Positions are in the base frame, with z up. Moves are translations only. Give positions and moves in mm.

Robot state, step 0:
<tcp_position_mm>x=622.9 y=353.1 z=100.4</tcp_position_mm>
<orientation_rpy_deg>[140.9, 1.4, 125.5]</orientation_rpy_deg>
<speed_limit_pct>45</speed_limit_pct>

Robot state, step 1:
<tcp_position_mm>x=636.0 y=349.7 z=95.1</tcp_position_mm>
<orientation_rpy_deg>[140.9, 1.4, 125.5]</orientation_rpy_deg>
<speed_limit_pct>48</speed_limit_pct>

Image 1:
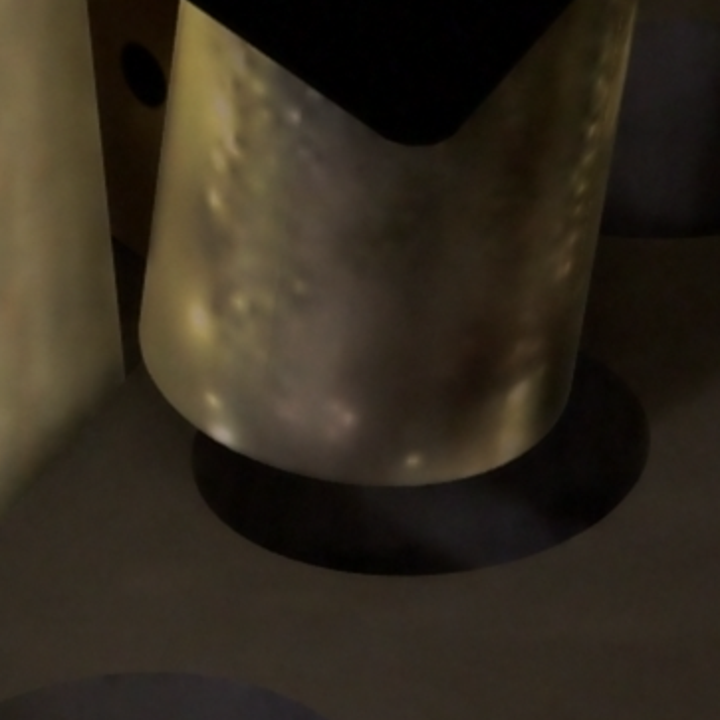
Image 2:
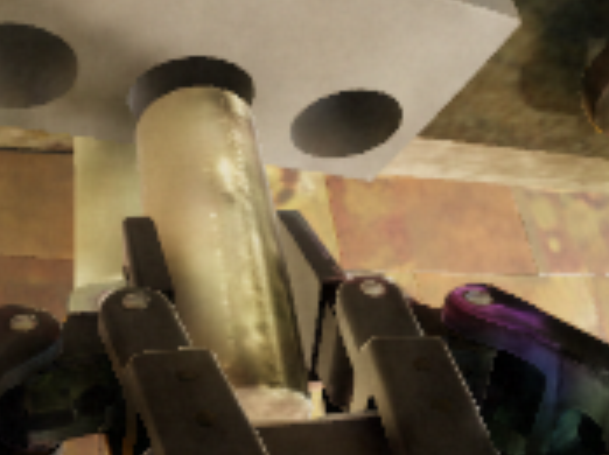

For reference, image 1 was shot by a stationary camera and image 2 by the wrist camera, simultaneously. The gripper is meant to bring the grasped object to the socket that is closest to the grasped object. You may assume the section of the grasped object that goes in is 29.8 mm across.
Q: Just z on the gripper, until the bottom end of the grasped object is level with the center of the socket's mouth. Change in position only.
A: x=0.0 y=0.0 z=-7.0
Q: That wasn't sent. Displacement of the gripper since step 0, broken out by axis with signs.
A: x=13.1 y=-3.4 z=-5.3
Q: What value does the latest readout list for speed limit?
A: 48%
